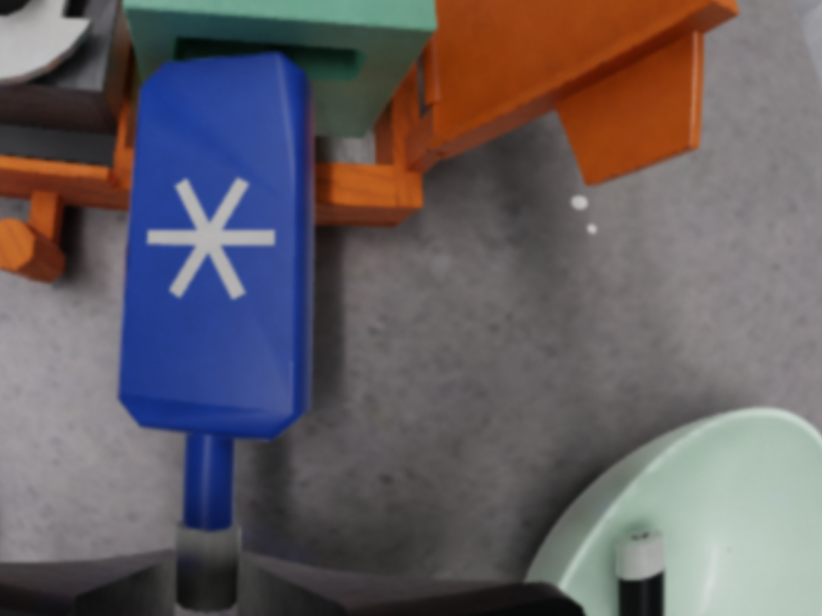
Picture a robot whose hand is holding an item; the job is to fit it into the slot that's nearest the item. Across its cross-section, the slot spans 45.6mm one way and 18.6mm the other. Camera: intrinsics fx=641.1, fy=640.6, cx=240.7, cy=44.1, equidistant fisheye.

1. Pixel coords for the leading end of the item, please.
(226, 64)
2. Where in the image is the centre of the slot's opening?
(267, 60)
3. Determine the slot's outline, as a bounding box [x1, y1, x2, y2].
[168, 35, 369, 82]
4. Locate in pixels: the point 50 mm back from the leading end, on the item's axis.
(217, 278)
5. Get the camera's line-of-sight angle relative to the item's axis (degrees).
67 degrees
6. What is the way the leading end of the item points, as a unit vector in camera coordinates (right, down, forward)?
[0.03, -0.91, 0.42]
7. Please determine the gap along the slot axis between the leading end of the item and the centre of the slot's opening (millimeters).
1.3 mm
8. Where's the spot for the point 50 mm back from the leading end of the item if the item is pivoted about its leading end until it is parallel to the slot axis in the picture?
(210, 277)
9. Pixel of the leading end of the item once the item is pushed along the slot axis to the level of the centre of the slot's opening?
(227, 58)
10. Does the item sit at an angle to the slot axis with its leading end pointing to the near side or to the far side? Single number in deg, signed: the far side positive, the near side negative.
-1
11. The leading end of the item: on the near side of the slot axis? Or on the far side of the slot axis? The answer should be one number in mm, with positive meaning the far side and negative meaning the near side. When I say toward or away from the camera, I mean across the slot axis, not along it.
0.5
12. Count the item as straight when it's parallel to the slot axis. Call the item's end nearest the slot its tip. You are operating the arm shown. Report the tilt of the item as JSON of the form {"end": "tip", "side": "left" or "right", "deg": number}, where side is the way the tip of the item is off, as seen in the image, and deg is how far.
{"end": "tip", "side": "left", "deg": 2}
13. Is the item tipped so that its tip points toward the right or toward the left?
Its tip points toward the left.
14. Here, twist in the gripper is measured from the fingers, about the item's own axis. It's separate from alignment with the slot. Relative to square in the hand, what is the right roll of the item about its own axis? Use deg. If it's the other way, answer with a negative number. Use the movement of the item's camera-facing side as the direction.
-19
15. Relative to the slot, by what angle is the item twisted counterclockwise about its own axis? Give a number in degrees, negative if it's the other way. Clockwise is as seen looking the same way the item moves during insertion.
19
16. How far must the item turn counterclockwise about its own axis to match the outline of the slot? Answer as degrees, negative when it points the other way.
-19
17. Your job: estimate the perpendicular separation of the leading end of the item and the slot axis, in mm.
9.5 mm
